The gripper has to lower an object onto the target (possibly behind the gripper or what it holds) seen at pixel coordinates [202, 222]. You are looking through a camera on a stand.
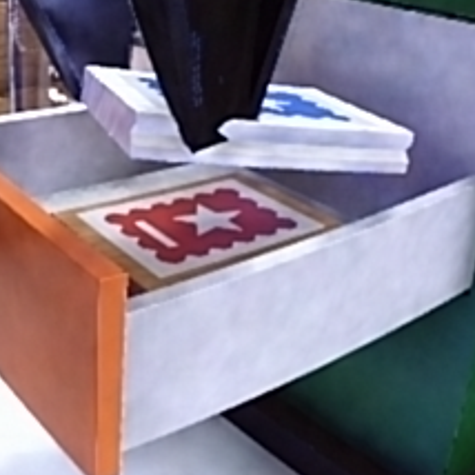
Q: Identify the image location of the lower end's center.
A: (235, 138)
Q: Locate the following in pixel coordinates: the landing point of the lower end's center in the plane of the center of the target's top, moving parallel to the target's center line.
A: (226, 253)
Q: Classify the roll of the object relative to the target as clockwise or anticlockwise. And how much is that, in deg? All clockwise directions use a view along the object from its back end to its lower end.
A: Clockwise, 17°
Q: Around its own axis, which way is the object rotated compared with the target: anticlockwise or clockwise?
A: Clockwise
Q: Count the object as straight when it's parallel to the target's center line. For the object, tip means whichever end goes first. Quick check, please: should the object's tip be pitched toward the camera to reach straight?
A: No
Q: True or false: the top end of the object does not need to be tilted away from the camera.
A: True
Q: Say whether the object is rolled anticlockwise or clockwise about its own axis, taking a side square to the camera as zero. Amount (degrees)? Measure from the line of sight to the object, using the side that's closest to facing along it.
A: Anticlockwise, 24°
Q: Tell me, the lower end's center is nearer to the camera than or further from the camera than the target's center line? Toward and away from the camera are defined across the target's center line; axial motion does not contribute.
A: Nearer
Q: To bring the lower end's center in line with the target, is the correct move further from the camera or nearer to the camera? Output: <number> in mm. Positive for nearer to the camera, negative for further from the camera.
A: -11.2
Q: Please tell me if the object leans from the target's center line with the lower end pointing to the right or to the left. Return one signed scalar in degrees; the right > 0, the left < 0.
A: -6
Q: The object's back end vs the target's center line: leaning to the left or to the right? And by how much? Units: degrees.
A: Right, 6°
